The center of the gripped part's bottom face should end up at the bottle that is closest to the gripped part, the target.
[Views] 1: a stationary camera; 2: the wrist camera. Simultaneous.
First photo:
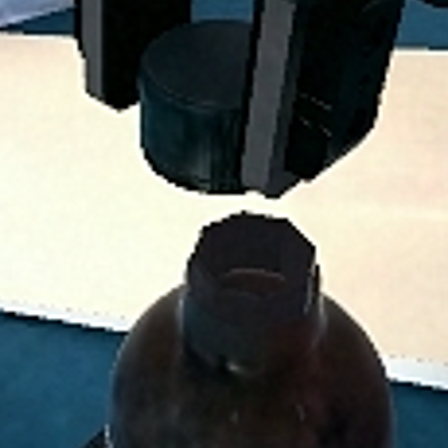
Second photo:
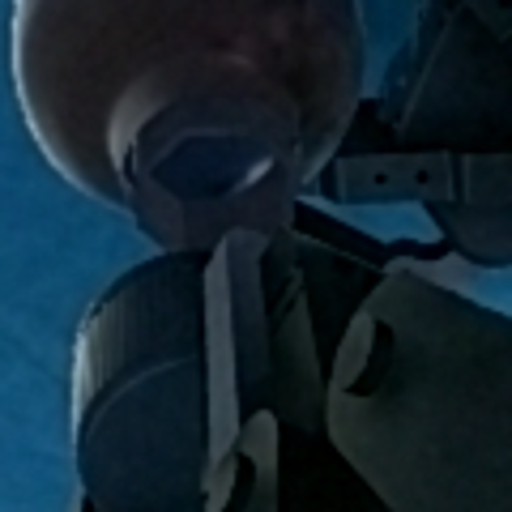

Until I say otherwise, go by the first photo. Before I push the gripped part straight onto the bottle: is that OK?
Not yet. Move the gripped part 7 mm right and 6 mm closer to the camera. Then guide it straight on.

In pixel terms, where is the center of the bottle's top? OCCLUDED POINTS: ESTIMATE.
(254, 253)

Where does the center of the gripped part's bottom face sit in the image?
(220, 142)

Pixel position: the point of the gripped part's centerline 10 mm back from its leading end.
(221, 100)

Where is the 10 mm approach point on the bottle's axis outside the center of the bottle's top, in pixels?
(255, 216)

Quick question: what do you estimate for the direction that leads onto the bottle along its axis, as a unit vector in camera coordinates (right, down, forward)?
[0.08, 0.78, 0.61]

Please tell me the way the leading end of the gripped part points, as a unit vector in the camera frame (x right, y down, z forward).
[0.06, 0.79, 0.61]

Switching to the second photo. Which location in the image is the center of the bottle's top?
(216, 196)

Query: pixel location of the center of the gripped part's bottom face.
(196, 348)

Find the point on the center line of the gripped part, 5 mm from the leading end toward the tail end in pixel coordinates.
(198, 375)

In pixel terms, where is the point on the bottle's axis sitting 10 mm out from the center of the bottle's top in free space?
(224, 236)

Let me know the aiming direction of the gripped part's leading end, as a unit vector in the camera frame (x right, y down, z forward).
[-0.06, -0.39, 0.92]

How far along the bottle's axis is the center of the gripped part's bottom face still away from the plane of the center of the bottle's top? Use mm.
23 mm

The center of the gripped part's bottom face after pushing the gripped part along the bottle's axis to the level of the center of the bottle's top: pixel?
(183, 246)

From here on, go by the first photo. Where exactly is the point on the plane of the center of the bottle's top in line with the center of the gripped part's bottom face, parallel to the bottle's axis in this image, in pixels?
(219, 229)

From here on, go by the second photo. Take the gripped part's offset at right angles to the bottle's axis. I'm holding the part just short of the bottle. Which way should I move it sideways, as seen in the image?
Right.

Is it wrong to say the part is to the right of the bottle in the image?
Yes
